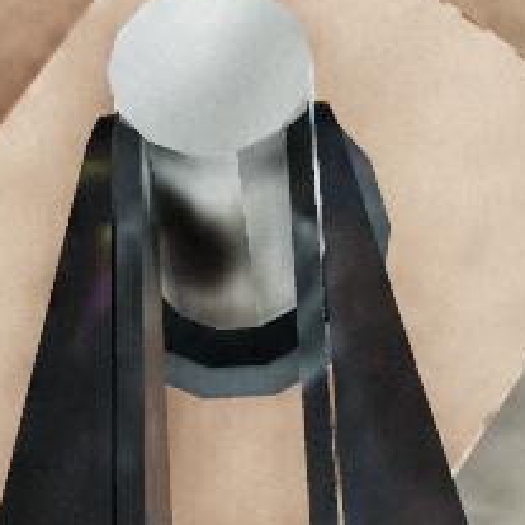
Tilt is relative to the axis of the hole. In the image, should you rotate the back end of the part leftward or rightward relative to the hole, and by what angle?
Rightward, 4.1°
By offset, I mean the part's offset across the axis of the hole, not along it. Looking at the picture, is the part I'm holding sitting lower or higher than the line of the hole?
lower
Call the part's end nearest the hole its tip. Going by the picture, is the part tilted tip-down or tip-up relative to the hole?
tip-down
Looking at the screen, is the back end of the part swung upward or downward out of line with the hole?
upward
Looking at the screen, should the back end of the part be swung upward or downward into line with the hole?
downward
